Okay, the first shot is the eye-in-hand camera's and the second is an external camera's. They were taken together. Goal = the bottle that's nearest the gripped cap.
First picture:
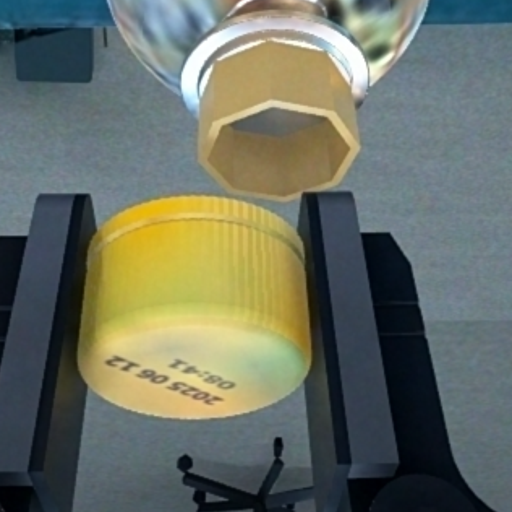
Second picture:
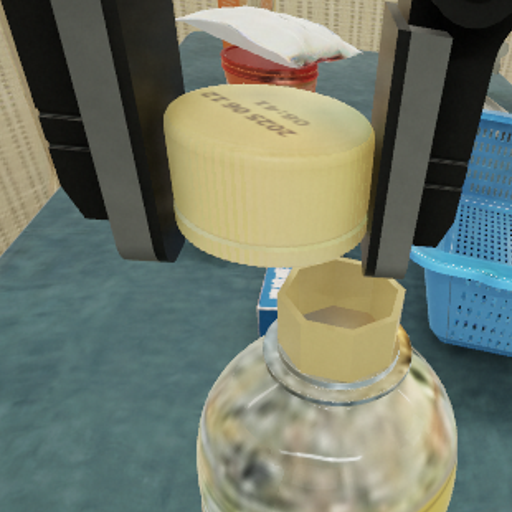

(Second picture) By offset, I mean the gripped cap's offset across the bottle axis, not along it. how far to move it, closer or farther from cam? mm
farther, 2 mm
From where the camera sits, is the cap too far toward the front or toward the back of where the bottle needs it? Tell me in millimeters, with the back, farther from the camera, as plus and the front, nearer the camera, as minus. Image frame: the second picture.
-2 mm
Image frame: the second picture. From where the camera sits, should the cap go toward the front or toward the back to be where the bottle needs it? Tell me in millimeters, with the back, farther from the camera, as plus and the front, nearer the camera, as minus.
+2 mm
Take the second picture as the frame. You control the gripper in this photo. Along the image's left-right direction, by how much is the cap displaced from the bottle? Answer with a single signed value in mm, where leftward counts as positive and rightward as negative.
+12 mm
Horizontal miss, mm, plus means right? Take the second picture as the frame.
-12 mm
